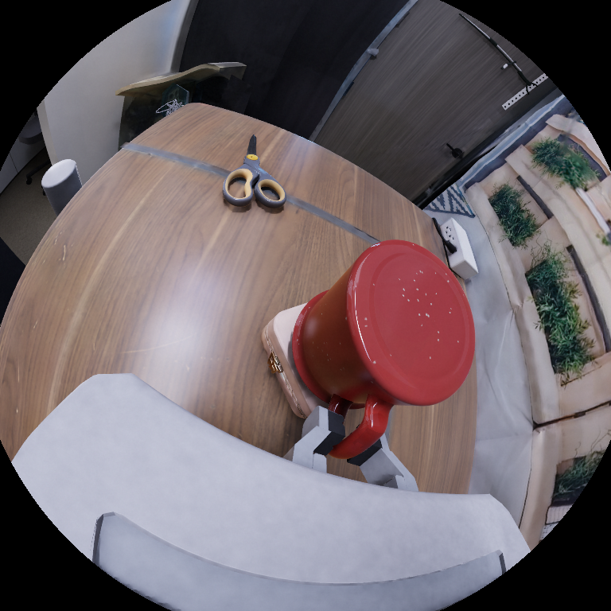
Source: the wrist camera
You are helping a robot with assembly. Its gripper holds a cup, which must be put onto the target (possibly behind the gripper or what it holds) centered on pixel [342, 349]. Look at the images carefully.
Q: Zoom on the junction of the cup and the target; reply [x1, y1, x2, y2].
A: [190, 190, 500, 500]
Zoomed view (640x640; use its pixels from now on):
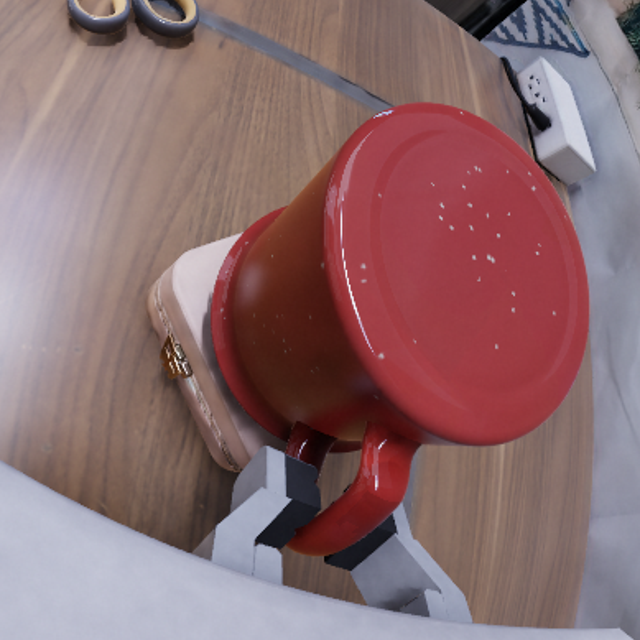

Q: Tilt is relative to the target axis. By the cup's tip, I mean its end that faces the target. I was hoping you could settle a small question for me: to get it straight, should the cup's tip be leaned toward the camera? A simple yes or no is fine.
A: Yes

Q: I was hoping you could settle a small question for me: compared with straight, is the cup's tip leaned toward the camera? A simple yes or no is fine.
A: No

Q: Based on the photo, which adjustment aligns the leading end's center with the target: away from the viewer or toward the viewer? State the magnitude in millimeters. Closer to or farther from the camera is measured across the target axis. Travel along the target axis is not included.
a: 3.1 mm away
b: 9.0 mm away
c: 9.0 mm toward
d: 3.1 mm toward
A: b

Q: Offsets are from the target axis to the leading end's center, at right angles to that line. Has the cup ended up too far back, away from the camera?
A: No

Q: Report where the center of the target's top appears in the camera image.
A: [314, 329]

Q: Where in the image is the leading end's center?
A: [336, 323]

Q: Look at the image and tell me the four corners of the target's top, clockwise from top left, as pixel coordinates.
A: [179, 266], [341, 208], [418, 374], [276, 476]

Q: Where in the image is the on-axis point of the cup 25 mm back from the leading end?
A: [371, 308]

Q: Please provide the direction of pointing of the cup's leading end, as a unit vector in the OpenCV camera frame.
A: [-0.26, 0.33, 0.91]

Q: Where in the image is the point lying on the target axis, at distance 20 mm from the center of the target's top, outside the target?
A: [343, 319]

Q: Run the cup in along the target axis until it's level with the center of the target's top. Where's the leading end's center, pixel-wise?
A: [298, 336]

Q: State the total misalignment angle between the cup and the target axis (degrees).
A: 10
